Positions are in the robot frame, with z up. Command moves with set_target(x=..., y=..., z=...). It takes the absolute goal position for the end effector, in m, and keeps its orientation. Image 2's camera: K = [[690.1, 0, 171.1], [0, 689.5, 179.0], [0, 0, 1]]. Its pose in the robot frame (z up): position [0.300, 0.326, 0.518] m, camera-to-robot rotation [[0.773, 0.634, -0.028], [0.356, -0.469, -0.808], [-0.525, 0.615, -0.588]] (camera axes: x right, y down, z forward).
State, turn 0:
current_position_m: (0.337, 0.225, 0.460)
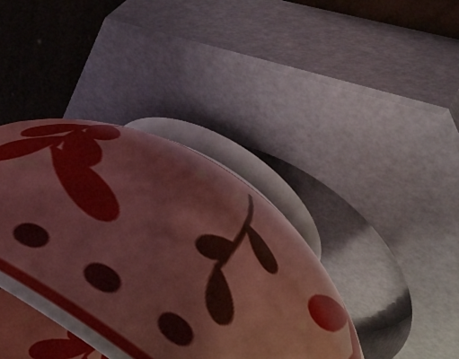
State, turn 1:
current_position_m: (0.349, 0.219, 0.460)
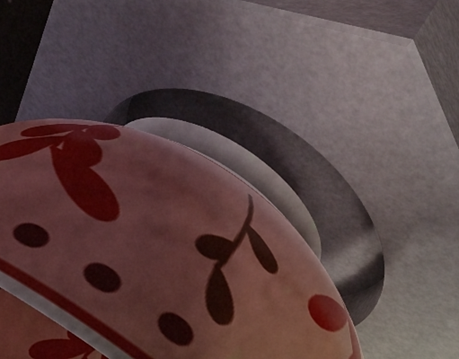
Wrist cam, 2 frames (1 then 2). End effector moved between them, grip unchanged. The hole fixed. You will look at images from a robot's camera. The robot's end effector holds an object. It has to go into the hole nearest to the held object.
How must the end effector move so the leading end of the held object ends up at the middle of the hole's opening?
set_target(x=0.355, y=0.211, z=0.455)
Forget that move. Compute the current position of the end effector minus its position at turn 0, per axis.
(0.012, -0.006, 0.000)
